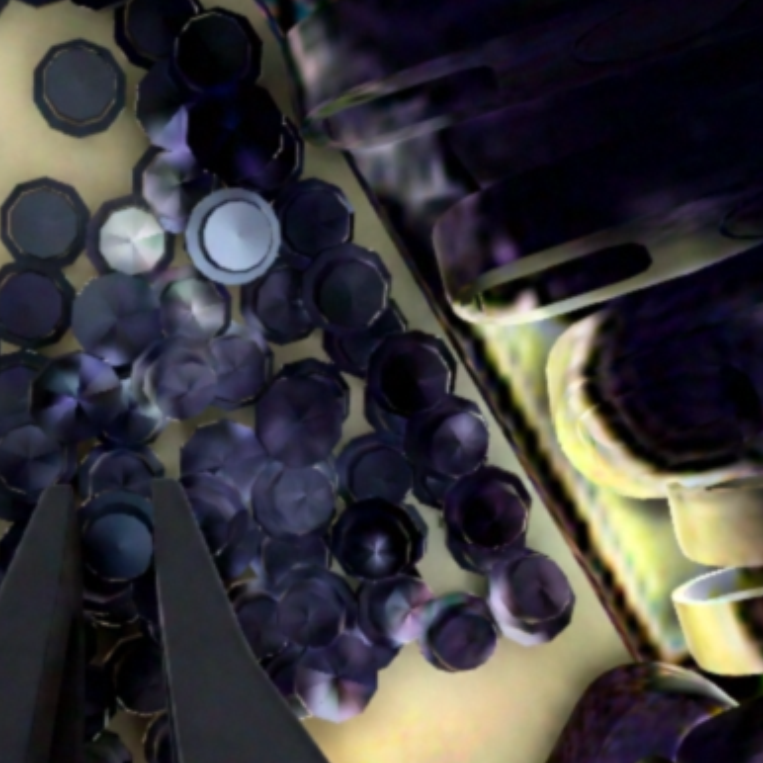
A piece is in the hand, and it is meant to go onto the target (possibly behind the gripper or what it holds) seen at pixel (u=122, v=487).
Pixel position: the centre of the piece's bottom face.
[118, 534]
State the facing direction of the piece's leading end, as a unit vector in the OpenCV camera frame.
[-0.05, -0.22, 0.97]
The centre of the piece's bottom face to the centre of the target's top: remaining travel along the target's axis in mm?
Can't tell exactly when looking along the axis: roughly 3 to 19 mm. A side view would help.
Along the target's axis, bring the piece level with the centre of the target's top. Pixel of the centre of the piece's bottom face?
[116, 519]
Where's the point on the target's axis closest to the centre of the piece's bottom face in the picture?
[125, 500]
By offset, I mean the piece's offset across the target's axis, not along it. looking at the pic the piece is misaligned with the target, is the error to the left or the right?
to the left
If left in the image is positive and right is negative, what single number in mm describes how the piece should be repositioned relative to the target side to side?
-0.9 mm
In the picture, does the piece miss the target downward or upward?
It misses downward in the picture.
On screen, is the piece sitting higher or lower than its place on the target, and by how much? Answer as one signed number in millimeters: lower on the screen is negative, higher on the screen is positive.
-4.7 mm
